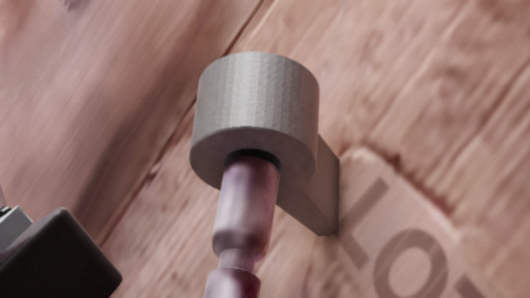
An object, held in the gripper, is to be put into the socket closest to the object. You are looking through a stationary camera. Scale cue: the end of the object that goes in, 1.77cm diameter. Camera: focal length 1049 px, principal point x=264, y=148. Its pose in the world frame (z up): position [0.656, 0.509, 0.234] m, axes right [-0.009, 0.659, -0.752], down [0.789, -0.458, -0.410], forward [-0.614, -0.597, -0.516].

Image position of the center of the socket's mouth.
x=252, y=164
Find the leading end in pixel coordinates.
x=252, y=171
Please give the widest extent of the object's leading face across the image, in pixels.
55 px
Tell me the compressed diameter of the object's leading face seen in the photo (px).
30 px
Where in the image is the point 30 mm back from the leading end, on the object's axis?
x=238, y=252
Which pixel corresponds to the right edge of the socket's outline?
x=282, y=167
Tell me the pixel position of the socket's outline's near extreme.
x=254, y=148
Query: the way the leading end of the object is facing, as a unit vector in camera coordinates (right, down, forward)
[0.13, -0.81, 0.57]
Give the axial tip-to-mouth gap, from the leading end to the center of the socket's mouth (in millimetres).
3.5 mm
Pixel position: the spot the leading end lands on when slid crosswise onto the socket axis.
x=251, y=174
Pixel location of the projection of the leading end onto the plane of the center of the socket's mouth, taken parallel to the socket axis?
x=253, y=161
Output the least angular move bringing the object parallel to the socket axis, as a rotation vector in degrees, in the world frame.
[0, 3, 2]
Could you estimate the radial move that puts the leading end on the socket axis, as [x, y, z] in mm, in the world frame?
[-0.1, -1.5, -1.0]
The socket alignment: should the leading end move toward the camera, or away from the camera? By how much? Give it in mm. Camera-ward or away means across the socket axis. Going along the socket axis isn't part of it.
away, 1.8 mm
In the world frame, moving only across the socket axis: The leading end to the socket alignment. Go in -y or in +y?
-y
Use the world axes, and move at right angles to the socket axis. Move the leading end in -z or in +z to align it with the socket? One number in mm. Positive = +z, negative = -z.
-1.0
